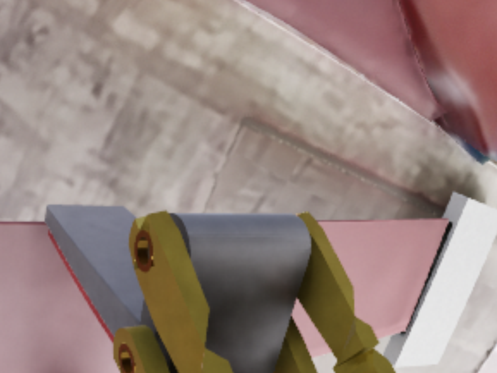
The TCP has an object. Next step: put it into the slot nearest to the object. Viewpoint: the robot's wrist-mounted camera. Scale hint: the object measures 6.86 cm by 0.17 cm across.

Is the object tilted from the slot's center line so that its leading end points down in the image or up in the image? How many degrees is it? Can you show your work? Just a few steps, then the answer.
Leading end at [426, 276]
50 mm back along its center line: [367, 287]
If it were straight, that would be at [364, 266]
The difference has a component of 20.0 px down in the image
At about 2.16 px/mm, that's 20.0 / 2.16 = 9.3 mm
Its tail end leans asin(9.3 / 50) = 11° that way, so its leading end points up in the image
Answer: Up, 11°
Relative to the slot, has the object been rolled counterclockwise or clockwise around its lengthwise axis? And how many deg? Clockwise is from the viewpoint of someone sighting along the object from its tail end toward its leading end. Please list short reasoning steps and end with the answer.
Across its leading end, its midline runs from [404, 329] to [448, 219]
Matched to the slot, that would run from [407, 331] to [445, 217]
So it's rolled about 3° clockwise
Answer: Clockwise, 3°
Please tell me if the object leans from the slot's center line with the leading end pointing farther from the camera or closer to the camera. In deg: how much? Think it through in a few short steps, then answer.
If it were straight, the object would be seen about 35° from end-on
It's seen about 33° from end-on
Its tail end leans 35 - 33 = 2° closer to the camera, so its leading end points farther from the camera
Answer: Farther, 2°
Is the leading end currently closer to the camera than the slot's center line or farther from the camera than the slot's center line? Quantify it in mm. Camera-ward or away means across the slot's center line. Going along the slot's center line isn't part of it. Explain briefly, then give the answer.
Leading end at [426, 276], slot at [425, 280]
Gap along the axis ≈ 8.2 mm
Pushed straight in, it lands at [434, 277]
Its miss has a component of 8.2 px closer to the camera
Scale that way ≈ 1.49 px/mm
Offset = 8.2 / 1.49 = 5.5 mm
Answer: Closer, 5.5 mm
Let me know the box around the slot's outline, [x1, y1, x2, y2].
[399, 220, 453, 337]
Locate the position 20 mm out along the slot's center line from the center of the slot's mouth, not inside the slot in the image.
[404, 277]
